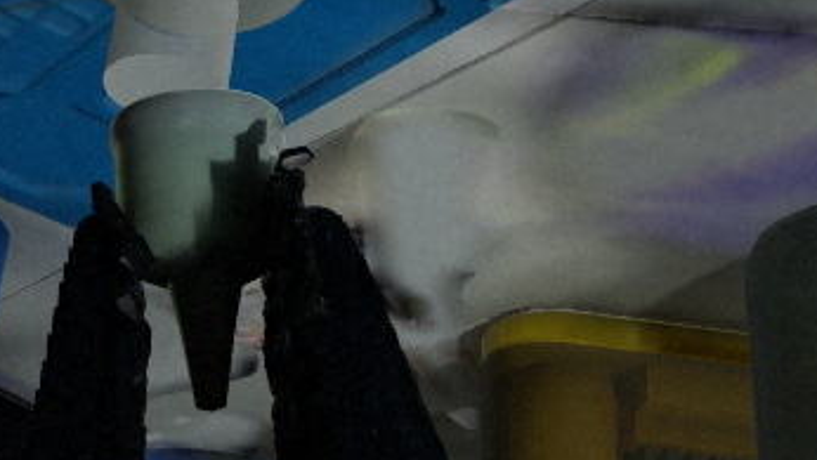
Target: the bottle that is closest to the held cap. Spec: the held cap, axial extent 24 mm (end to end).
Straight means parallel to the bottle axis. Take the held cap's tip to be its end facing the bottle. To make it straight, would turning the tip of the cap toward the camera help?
No
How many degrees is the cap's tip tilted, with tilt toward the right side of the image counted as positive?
-10.3°
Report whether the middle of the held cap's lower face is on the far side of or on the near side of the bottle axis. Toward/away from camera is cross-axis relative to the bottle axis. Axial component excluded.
Near side
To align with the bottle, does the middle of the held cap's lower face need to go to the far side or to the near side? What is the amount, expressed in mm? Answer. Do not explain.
0.9 mm to the far side
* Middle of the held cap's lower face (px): [196, 127]
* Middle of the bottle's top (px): [164, 89]
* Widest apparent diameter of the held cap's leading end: 176 px
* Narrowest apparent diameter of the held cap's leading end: 76 px
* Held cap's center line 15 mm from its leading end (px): [206, 296]
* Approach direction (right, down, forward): [0.12, -0.84, 0.53]
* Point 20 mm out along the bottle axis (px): [131, 301]
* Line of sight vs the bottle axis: 58.0°
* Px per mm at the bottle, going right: 11.6
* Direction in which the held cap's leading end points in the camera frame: [-0.06, -0.89, 0.45]
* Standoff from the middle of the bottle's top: 3.9 mm
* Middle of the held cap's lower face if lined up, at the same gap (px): [158, 127]
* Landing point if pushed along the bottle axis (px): [202, 88]
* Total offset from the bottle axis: 3.3 mm
